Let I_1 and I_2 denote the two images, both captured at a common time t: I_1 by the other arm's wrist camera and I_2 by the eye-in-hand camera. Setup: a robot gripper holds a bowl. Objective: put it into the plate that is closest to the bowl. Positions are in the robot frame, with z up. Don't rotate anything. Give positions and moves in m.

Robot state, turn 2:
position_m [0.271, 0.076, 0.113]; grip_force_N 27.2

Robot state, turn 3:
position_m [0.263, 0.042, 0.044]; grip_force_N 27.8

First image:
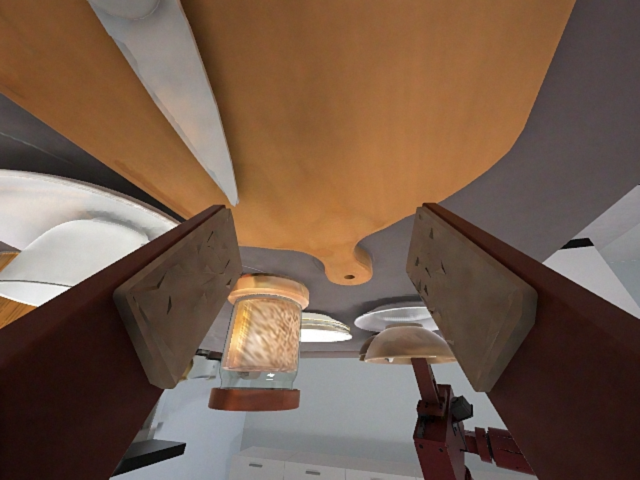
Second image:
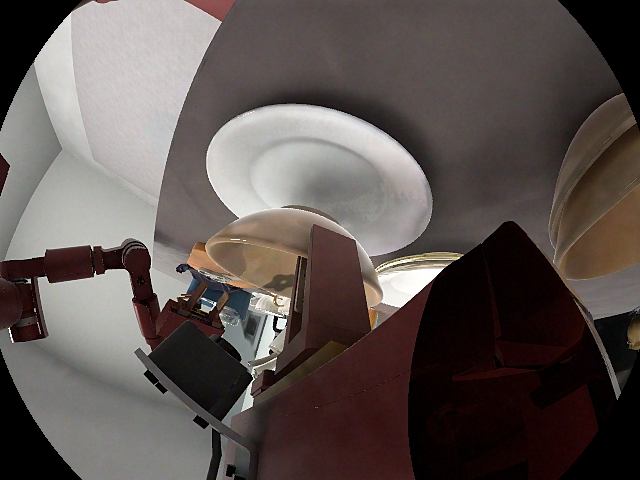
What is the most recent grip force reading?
27.8 N
